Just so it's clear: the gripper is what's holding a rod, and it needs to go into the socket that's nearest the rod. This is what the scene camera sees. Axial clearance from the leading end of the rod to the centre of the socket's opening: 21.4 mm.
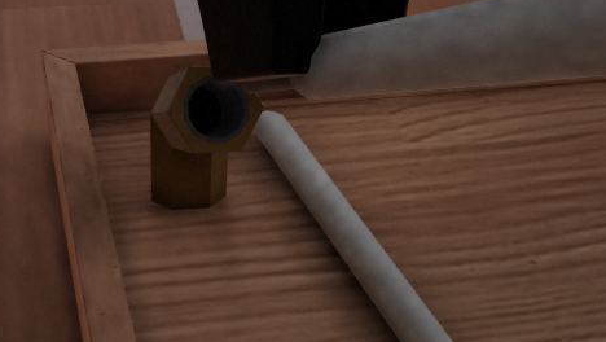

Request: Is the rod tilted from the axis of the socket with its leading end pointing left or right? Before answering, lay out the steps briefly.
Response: Leading end at [251, 78]
50 mm back along its center line: [430, 51]
If it were straight, that would be at [334, 57]
The difference has a component of 98.4 px right
At about 9.15 px/mm, that's 98.4 / 9.15 = 10.8 mm
Its tail end leans asin(10.8 / 50) = 12° that way, so its leading end points left
Answer: Left
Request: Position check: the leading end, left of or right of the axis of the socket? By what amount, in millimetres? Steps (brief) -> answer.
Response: Leading end at [251, 78], socket at [216, 109]
Gap along the axis ≈ 21.4 mm
Pushed straight in, it lands at [230, 83]
Its miss has a component of 14.0 px right
Scale that way ≈ 5.62 px/mm
Offset = 14.0 / 5.62 = 2.5 mm
Answer: Right, 2.5 mm
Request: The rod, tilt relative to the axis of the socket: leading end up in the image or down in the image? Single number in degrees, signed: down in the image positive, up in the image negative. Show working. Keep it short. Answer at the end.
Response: Leading end at [251, 78]
50 mm back along its center line: [430, 51]
If it were straight, that would be at [334, 57]
The difference has a component of 7.5 px up in the image
At about 9.66 px/mm, that's 7.5 / 9.66 = 0.8 mm
Its tail end leans asin(0.8 / 50) = 1° that way, so its leading end points down in the image
Answer: 1
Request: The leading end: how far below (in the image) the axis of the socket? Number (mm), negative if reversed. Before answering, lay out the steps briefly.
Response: Leading end at [251, 78], socket at [216, 109]
Gap along the axis ≈ 21.4 mm
Pushed straight in, it lands at [230, 83]
Its miss has a component of 25.9 px up in the image
Scale that way ≈ 5.76 px/mm
Offset = 25.9 / 5.76 = 4.5 mm
Answer: -4.5
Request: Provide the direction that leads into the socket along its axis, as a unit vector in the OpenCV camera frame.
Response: [-0.15, -0.13, 0.98]
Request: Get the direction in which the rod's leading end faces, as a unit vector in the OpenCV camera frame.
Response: [-0.36, -0.11, 0.93]
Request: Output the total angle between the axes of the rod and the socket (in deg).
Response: 12°
